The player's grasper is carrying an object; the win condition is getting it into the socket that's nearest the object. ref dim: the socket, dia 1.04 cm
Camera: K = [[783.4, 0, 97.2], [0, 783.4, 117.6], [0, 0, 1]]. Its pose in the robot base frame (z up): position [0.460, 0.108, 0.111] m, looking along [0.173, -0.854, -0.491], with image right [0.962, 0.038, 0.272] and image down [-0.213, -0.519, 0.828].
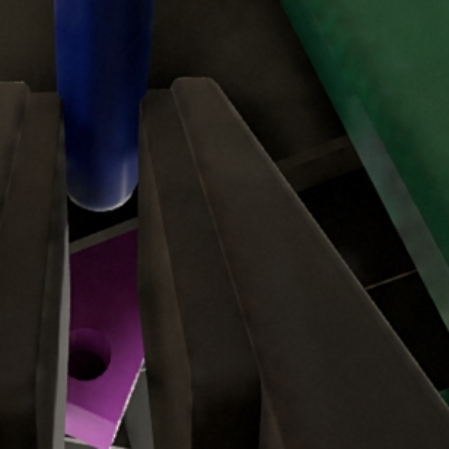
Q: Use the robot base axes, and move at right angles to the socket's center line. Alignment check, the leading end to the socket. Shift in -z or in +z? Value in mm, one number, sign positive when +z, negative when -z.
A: -4
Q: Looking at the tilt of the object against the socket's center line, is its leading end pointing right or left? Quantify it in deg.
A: 1 degree right
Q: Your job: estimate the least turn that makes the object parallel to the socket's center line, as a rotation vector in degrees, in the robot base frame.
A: [10, 0, 1]
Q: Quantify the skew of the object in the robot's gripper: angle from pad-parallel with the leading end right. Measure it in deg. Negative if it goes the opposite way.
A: -1
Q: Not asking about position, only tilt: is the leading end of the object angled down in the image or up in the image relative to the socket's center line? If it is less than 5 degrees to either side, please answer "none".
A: Down
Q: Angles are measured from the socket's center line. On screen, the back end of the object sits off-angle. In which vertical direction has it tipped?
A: Up
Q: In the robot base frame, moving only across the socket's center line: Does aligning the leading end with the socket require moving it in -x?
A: No
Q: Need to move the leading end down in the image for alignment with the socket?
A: No
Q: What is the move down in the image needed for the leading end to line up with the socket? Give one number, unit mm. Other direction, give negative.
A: -4
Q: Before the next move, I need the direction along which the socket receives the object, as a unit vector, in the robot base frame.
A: [0.00, -1.00, 0.00]
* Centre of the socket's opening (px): (85, 353)
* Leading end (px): (99, 188)
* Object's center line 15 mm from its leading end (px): (101, 92)
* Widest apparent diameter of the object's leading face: 71 px
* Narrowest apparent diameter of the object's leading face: 57 px
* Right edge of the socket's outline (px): (111, 354)
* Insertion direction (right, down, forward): [-0.04, 0.52, 0.85]
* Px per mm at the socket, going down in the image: 5.1
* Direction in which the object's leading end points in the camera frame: [-0.02, 0.66, 0.75]
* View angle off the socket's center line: 15 degrees
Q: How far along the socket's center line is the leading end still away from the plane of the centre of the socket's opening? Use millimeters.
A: Hard to tell when looking along the axis: roughly 79 to 96 mm. A side view would help.
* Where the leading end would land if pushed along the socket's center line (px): (82, 375)
